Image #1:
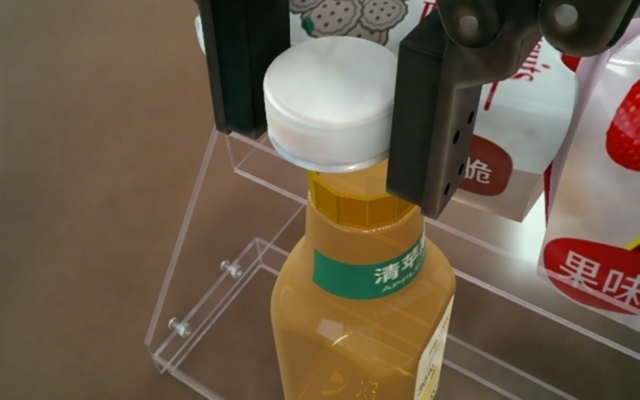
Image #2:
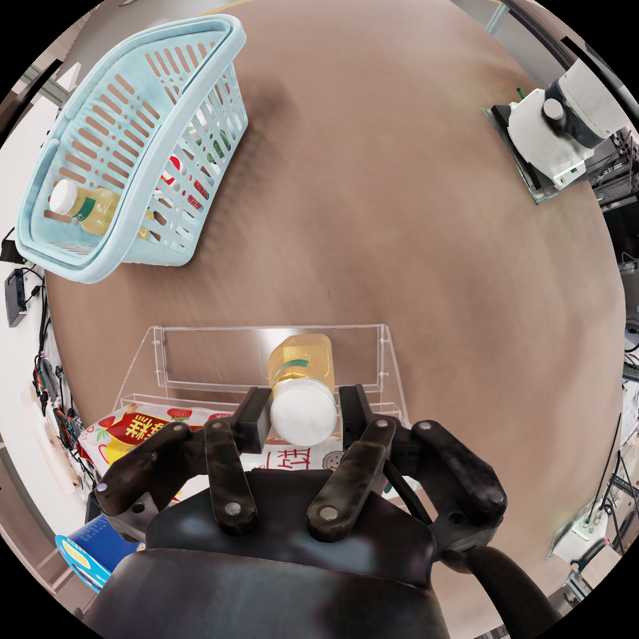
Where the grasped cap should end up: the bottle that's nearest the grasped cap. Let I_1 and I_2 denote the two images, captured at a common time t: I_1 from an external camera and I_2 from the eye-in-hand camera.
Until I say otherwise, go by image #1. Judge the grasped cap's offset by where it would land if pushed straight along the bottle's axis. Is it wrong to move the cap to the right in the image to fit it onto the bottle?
No
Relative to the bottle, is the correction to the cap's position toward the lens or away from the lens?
Toward the lens
